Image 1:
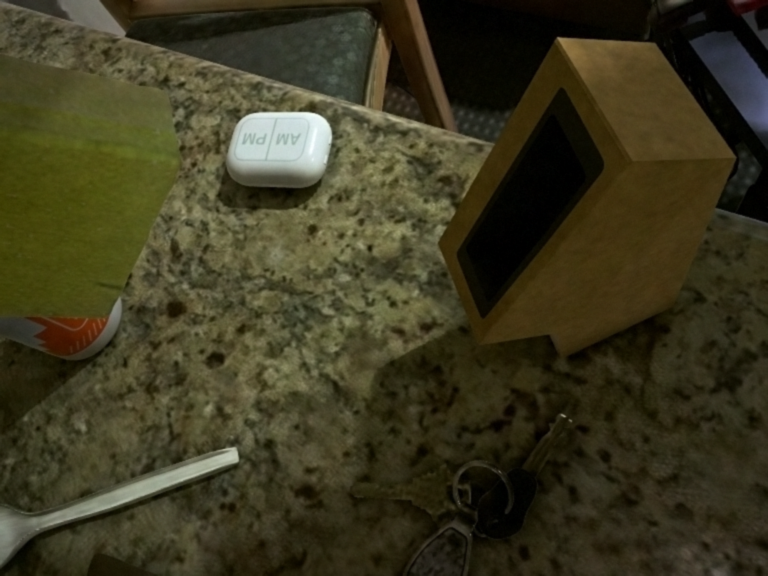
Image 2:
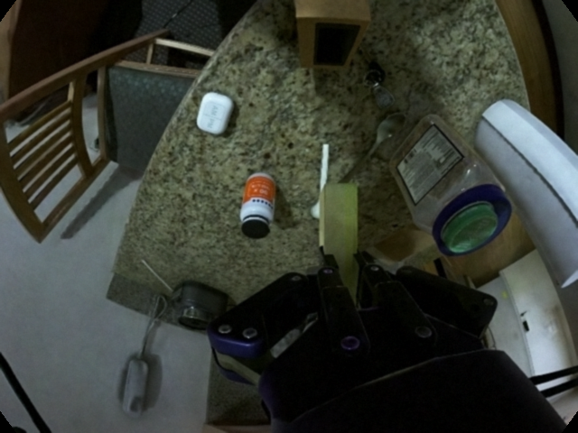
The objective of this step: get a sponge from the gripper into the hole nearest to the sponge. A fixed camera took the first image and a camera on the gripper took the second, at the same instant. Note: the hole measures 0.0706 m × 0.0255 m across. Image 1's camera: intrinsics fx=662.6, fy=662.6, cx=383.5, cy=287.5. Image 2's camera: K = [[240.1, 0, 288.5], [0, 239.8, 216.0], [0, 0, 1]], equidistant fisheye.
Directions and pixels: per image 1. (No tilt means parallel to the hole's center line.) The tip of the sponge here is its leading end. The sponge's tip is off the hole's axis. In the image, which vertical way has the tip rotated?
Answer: Down
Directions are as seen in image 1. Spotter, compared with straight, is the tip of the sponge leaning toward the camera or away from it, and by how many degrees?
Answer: Away from the camera, 13.3°
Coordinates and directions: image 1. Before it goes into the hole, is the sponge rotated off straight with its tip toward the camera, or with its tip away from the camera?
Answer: It's rotated with its tip away from the camera.
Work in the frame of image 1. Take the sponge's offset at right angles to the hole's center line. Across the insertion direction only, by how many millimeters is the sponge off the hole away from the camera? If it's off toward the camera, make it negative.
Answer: -6.6 mm
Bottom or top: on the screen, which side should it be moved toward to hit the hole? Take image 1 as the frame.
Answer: bottom
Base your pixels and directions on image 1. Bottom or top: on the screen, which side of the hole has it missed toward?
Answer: top
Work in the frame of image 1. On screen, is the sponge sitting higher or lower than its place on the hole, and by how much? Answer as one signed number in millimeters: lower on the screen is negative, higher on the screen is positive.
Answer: +6.9 mm
